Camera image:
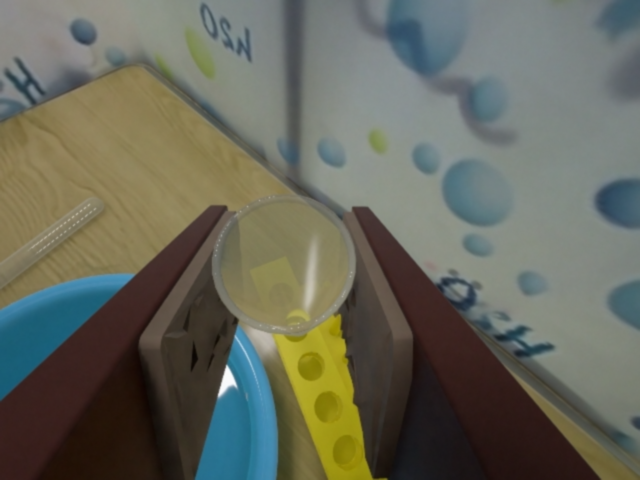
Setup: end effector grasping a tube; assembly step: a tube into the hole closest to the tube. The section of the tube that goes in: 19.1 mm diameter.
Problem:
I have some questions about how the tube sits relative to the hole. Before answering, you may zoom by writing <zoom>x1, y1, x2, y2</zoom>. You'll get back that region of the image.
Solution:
<zoom>260, 270, 360, 370</zoom>
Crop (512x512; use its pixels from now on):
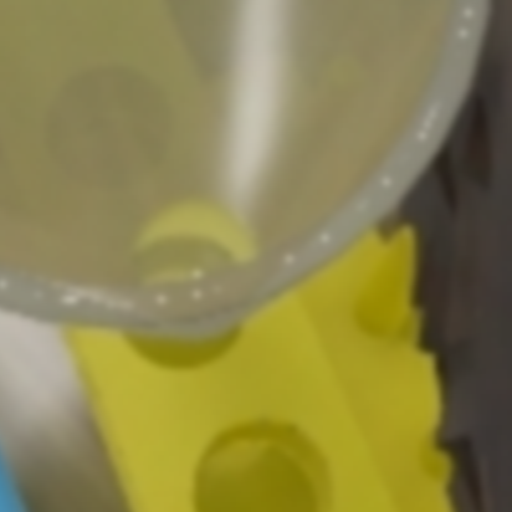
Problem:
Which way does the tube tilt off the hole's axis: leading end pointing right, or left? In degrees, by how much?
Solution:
1 deg right
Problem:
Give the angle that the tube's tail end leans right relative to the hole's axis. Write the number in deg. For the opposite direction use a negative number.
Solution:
-1
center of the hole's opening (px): (182, 300)
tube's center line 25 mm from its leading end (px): (194, 260)
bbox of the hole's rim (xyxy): [115, 233, 249, 369]
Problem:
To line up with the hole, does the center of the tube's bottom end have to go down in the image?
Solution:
no
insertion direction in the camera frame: [-0.08, 0.46, 0.88]
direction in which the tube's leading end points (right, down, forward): [-0.05, 0.29, 0.96]
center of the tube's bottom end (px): (196, 268)
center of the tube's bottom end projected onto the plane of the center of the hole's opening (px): (192, 316)
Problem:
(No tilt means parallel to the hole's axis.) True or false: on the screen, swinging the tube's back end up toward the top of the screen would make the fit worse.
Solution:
False
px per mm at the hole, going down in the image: 6.3
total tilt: 11 deg
